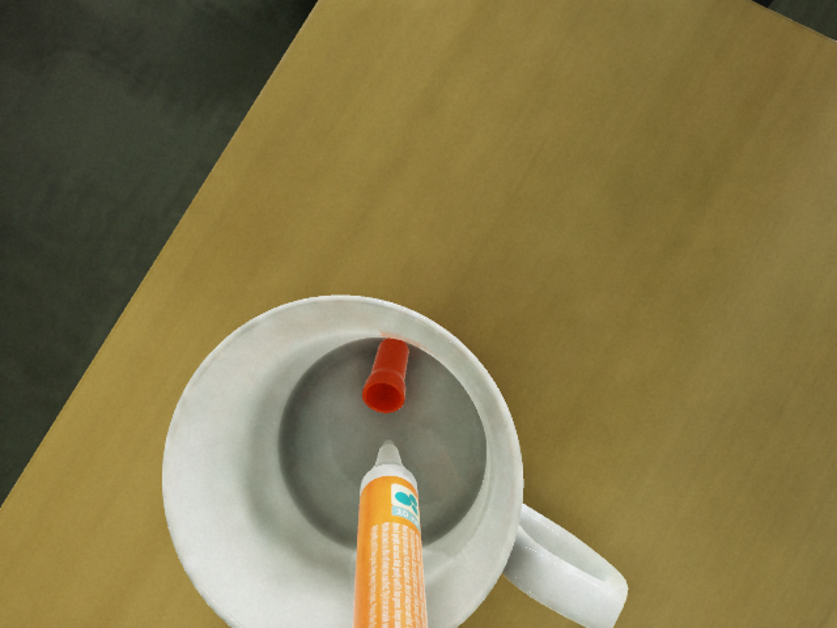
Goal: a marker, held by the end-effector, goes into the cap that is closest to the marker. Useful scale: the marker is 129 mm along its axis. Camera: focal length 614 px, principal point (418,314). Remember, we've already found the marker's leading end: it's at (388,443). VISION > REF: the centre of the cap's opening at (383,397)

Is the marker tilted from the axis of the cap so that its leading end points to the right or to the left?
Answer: Left
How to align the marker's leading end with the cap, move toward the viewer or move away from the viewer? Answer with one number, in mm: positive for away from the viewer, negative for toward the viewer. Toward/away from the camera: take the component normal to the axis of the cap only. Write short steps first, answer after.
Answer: Leading end at (388,443), cap at (383,397)
Gap along the axis ≈ 19.3 mm
Pushed straight in, it lands at (396,403)
Its miss has a component of 3.9 px away from the viewer
Scale that way ≈ 2.07 px/mm
Offset = 3.9 / 2.07 = 1.9 mm
Answer: -1.9
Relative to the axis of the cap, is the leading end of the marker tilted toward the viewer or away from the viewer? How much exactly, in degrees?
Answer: Away, 17 degrees
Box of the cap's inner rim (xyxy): [365, 383, 401, 410]
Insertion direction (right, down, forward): [0.10, -0.57, 0.82]
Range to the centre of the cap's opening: 21.9 cm
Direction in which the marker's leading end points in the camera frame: [-0.05, -0.33, 0.94]
